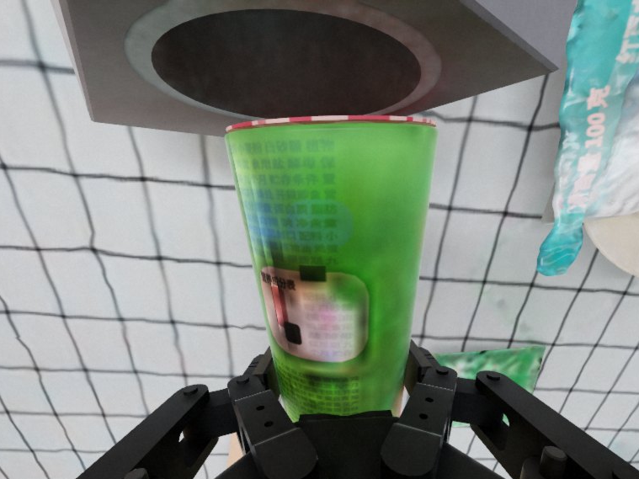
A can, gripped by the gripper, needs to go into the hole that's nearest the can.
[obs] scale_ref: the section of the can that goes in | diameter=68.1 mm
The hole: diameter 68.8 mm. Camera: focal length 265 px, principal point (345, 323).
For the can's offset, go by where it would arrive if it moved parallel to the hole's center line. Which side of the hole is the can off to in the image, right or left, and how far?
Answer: Right, 10.4 mm

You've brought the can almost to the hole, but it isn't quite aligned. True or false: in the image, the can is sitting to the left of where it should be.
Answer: False

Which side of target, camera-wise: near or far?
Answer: Far.

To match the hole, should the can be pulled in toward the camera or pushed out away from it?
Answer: Pulled in

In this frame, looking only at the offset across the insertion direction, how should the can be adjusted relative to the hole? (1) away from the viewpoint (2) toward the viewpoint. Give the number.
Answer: 2

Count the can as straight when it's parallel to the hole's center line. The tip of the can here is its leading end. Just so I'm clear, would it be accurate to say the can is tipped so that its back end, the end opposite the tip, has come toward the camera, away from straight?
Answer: No
